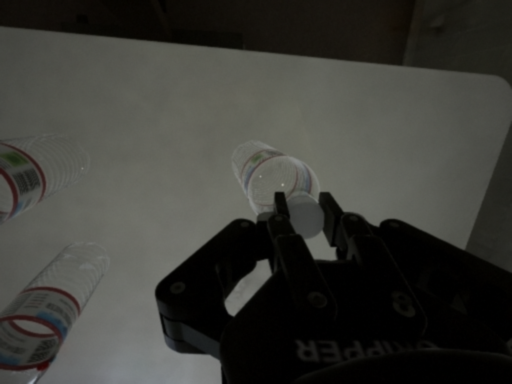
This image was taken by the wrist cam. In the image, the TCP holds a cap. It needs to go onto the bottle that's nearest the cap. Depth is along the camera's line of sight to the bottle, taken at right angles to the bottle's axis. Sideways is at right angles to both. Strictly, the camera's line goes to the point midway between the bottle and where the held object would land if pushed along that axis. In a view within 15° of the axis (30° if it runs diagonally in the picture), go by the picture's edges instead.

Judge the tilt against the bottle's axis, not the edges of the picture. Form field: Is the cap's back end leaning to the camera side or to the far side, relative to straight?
The back end leans 11° to the camera side.
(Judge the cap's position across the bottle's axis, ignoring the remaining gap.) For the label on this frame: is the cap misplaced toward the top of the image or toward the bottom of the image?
Bottom
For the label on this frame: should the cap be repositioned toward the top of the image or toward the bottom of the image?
Top
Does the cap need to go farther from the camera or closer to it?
Farther from the camera, by 1 mm.
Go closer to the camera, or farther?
Farther.
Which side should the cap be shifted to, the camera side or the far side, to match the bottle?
The far side, 1 mm.
